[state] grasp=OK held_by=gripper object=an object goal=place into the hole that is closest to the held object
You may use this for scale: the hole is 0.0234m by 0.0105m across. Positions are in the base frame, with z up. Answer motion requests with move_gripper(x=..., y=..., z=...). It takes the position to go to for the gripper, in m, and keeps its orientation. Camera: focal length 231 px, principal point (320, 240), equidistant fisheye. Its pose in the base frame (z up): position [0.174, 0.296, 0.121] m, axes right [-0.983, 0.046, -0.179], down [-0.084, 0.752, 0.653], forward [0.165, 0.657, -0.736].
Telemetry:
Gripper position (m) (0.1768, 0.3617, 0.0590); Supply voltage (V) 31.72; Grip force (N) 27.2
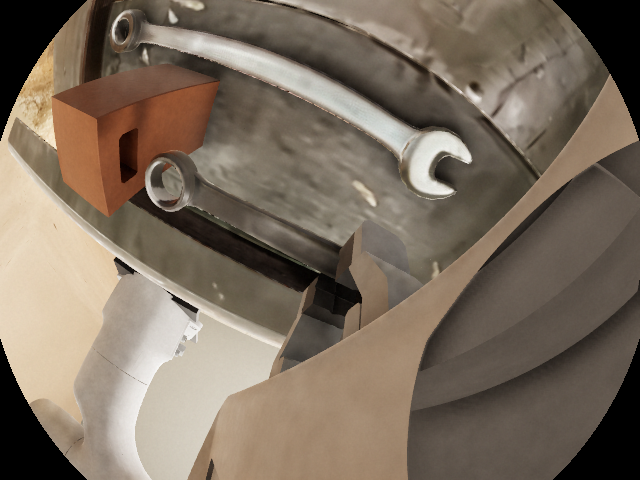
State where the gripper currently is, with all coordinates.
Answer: (0.1768, 0.3617, 0.0590)
